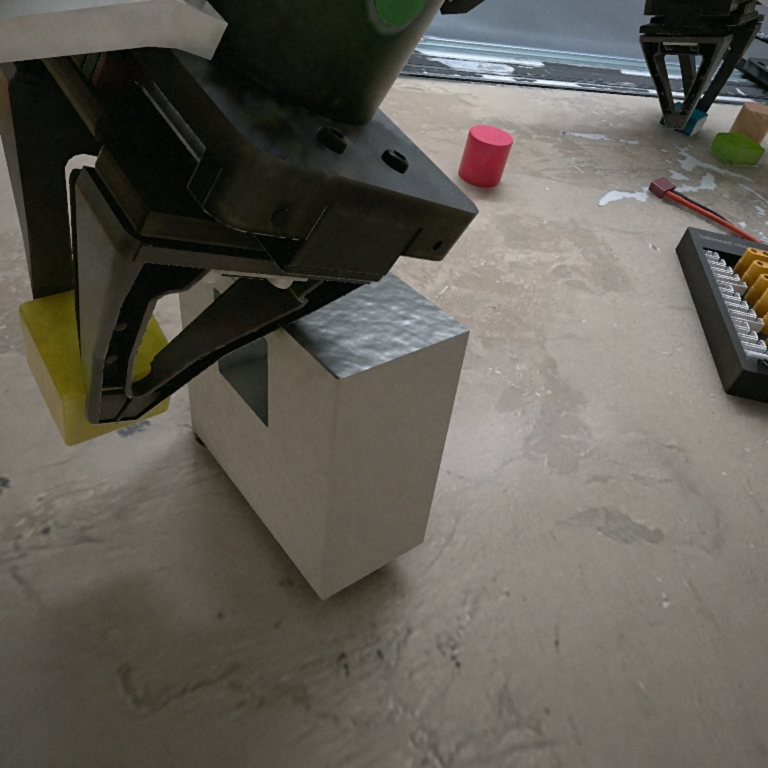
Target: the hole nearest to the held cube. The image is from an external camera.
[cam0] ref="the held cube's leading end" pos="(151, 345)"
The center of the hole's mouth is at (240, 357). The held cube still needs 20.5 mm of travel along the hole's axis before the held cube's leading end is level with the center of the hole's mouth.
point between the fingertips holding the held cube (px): (90, 375)
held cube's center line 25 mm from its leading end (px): (61, 373)
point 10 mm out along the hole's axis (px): (209, 367)
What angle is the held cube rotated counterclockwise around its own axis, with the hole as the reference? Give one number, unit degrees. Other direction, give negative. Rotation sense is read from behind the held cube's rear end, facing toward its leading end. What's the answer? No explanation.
-25
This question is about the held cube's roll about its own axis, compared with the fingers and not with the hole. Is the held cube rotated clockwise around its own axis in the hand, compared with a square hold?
yes
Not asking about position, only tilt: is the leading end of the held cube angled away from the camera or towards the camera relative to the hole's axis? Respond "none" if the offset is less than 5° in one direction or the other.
none
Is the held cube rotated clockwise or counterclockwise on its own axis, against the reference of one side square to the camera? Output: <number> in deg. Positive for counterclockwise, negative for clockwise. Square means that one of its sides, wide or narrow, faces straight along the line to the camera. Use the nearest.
+28
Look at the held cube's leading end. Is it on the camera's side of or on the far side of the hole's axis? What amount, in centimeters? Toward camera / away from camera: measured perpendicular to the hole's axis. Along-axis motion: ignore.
far side, 1.0 cm
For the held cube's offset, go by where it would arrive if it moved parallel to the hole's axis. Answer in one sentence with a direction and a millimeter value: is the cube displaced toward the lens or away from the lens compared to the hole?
It is displaced 10 mm away from the lens.
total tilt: 1°
